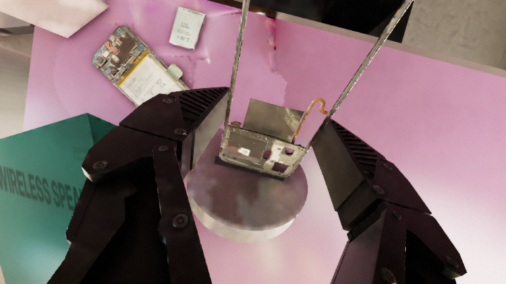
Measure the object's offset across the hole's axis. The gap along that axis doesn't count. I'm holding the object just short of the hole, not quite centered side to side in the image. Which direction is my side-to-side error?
Rightward.
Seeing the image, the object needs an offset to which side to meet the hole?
The left
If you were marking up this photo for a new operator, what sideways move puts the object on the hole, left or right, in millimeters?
Left, 4 mm
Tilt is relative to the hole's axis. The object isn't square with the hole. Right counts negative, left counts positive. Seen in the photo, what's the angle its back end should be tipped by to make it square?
3.5°
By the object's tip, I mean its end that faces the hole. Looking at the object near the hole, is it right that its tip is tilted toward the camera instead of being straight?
No
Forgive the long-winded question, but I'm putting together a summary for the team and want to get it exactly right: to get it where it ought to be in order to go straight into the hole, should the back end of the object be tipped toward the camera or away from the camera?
Away
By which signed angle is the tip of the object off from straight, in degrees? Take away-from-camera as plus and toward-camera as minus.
+4.7°
